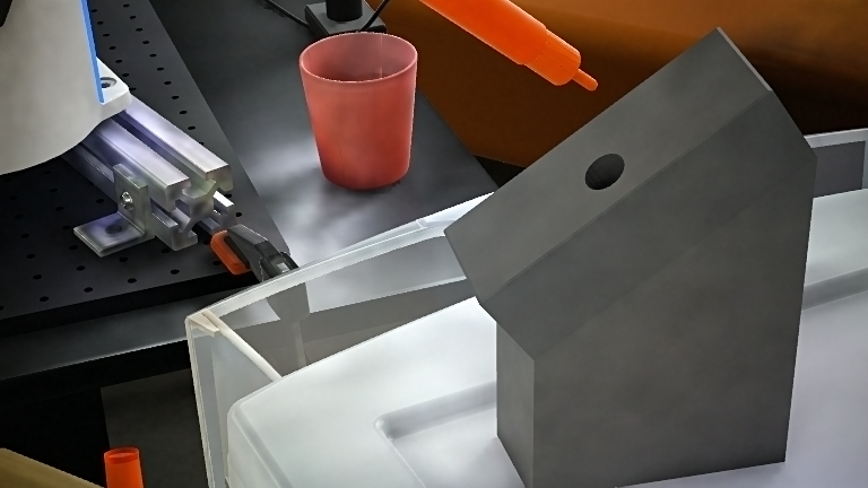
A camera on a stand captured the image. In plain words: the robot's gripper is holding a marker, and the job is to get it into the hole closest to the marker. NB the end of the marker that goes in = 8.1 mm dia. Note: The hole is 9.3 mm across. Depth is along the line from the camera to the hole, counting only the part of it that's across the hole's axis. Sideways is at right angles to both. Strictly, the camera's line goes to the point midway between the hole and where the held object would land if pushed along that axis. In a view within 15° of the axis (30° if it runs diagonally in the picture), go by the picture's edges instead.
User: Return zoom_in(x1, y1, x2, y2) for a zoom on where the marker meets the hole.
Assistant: zoom_in(430, 0, 740, 310)
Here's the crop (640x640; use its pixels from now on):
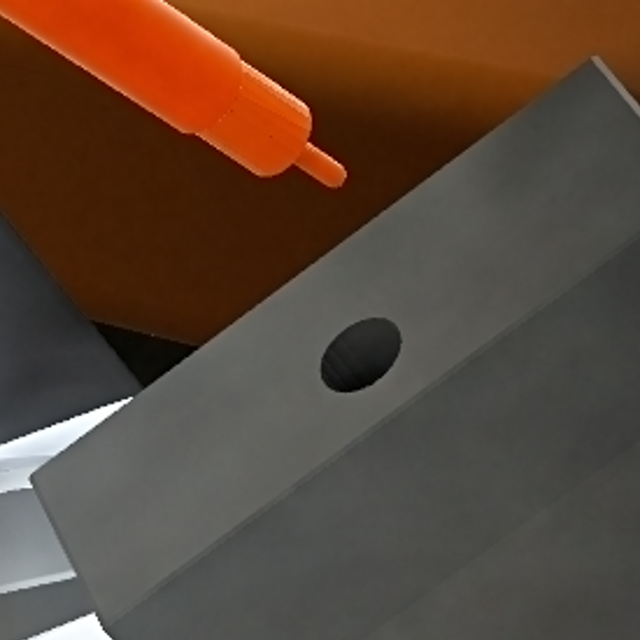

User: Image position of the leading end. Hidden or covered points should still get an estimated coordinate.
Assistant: (341, 180)

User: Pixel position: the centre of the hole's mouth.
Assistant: (360, 355)

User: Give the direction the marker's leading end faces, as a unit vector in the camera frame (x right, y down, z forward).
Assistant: [0.69, 0.37, 0.62]

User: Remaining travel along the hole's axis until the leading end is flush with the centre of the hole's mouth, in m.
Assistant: 0.0178 m

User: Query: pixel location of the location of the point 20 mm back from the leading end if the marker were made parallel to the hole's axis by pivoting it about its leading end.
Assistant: (240, 49)

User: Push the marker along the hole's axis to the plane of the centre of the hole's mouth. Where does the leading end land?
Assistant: (425, 289)

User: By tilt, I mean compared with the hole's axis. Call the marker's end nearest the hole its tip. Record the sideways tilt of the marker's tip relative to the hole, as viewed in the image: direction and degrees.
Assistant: Right, 14°

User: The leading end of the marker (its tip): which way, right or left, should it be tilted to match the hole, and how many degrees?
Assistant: Left, 14°

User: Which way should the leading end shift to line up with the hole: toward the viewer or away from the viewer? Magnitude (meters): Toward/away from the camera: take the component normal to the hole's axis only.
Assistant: 0.0018 m toward

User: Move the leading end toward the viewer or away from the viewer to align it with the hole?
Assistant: Toward

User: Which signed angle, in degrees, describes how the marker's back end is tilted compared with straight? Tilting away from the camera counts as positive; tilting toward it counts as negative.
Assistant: -3°

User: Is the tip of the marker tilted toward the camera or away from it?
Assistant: away
